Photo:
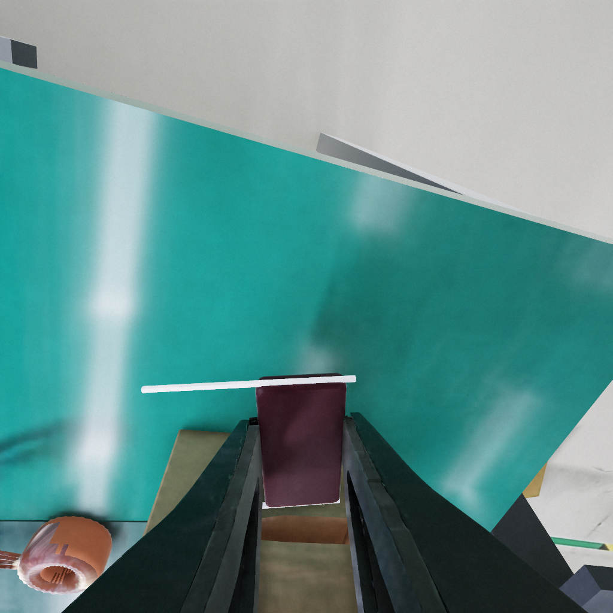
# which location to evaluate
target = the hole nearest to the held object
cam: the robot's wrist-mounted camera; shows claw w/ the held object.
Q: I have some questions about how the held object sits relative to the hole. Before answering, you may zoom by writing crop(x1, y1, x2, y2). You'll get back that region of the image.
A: crop(110, 250, 440, 580)
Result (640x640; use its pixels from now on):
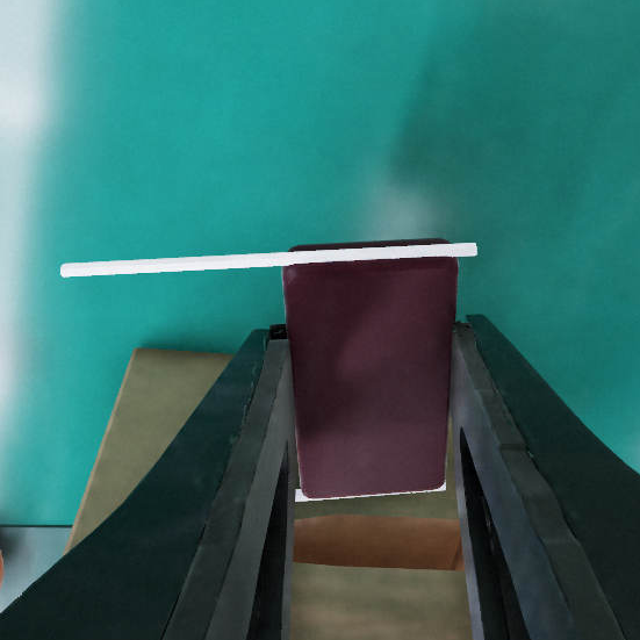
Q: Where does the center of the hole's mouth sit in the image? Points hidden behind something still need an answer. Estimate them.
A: (329, 538)
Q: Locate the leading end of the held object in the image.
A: (296, 496)
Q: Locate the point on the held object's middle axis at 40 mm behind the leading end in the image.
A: (277, 276)
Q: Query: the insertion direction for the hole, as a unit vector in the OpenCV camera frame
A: [-0.15, 0.88, 0.45]
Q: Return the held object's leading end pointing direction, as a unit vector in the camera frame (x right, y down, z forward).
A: [0.01, 0.91, 0.41]
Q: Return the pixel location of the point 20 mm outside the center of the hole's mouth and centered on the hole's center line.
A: (344, 455)
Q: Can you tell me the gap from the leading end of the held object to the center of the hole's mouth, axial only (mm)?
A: 11.7 mm
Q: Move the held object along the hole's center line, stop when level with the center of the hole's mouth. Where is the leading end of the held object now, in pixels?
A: (289, 544)
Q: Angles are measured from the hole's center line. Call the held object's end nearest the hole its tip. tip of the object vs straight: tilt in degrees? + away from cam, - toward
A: -2°
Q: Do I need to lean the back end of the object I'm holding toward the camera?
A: Yes.
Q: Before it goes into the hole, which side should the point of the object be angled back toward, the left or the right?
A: It should be angled back toward the left.
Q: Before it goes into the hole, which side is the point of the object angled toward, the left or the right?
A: It's angled toward the right.
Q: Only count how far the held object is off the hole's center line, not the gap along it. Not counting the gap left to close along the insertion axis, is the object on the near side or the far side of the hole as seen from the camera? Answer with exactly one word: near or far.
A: near
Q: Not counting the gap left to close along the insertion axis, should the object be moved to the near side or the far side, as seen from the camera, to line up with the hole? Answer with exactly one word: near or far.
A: far
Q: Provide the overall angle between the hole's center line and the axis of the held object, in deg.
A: 9°
